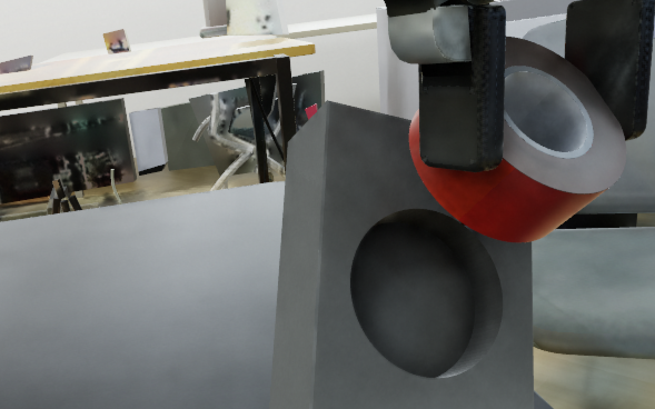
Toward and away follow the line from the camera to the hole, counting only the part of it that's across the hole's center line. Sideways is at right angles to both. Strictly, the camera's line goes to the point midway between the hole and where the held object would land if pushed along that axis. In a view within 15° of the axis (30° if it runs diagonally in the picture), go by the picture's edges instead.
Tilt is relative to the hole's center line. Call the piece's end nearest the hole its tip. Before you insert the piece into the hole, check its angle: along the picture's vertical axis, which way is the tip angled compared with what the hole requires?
Down
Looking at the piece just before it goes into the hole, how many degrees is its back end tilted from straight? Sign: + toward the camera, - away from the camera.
-9°
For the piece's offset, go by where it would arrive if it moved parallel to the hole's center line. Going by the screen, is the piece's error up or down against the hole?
The error is up on the screen.
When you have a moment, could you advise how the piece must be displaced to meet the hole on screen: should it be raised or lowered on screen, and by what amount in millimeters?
Lowered, 25.8 mm
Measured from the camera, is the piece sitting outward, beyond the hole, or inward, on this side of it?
Outward
